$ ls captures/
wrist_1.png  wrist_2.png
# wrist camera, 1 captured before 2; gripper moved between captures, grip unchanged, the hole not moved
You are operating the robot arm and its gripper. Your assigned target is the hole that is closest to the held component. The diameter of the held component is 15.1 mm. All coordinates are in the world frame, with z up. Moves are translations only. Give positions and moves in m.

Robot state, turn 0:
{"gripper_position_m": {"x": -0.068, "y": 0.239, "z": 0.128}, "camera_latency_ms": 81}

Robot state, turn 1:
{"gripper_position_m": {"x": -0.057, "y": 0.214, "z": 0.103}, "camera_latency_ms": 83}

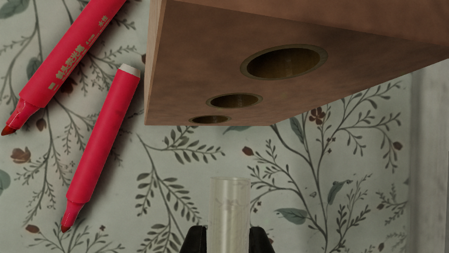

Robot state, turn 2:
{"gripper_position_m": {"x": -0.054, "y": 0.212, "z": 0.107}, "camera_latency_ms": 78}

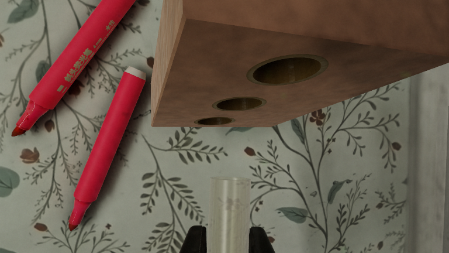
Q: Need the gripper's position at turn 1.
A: {"x": -0.057, "y": 0.214, "z": 0.103}
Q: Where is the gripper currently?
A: {"x": -0.054, "y": 0.212, "z": 0.107}
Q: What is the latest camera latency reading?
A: 78 ms
